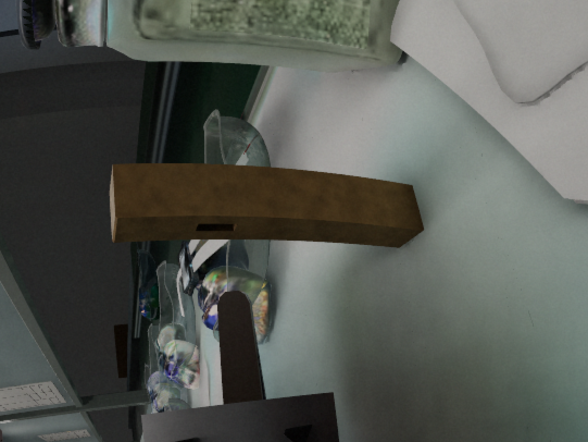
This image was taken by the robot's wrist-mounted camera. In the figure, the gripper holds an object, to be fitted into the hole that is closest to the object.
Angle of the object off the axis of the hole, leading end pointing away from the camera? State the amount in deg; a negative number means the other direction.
-17
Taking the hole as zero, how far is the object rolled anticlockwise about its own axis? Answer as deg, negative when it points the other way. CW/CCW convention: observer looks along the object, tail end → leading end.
31
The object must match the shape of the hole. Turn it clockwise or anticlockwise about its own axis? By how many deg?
clockwise, 31 degrees
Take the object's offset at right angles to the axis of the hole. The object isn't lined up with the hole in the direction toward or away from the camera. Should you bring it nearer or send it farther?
Nearer
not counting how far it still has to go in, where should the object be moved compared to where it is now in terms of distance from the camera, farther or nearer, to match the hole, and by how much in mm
nearer, 8.3 mm
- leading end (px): (233, 291)
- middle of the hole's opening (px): (216, 227)
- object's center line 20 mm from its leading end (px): (240, 357)
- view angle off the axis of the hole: 63 degrees
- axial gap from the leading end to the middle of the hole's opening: 1.75 cm
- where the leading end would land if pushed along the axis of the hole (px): (225, 238)
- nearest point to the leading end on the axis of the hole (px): (223, 282)
